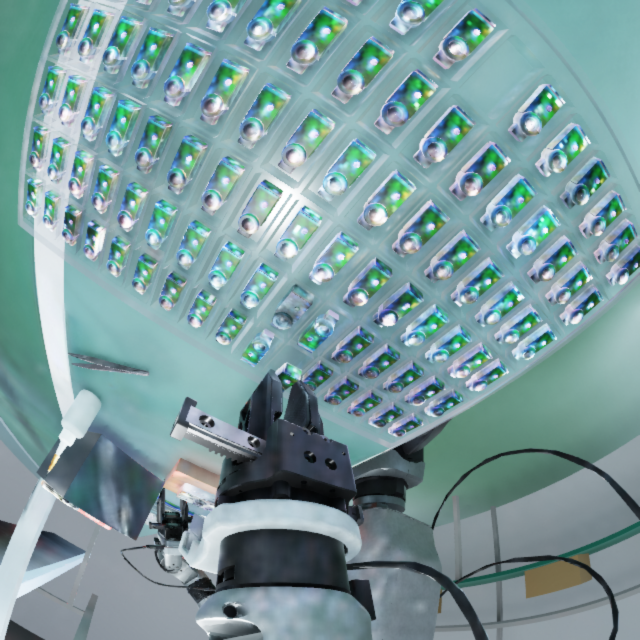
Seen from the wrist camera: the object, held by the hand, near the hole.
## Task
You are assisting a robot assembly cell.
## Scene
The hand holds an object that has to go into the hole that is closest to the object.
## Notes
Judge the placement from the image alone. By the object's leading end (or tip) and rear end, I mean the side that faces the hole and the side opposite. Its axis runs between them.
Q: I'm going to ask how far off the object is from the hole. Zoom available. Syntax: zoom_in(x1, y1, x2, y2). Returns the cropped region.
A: zoom_in(250, 310, 350, 410)
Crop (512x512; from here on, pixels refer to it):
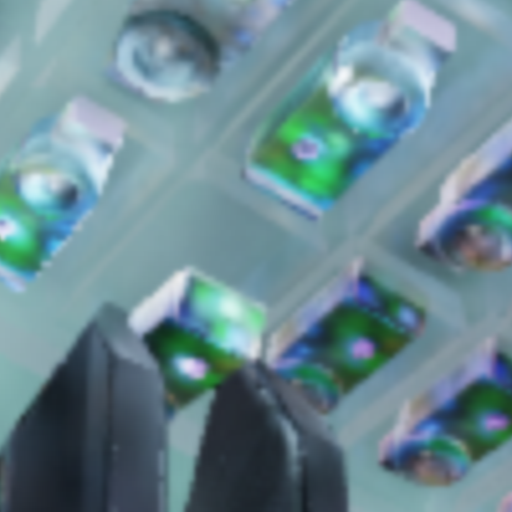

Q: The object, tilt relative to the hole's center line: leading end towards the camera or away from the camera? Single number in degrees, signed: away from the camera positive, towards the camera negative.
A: -7

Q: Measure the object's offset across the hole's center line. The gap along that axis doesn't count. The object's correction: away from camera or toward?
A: Away from the camera.

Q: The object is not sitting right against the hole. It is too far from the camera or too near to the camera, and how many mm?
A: Too near to the camera, by 4.1 mm.

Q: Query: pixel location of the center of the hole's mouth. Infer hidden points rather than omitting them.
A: (183, 290)

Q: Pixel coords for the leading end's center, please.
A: (168, 336)

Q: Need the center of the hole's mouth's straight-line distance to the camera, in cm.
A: 22.8 cm

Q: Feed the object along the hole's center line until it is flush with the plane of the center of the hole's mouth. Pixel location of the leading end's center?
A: (187, 271)

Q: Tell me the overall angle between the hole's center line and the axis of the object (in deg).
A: 7°
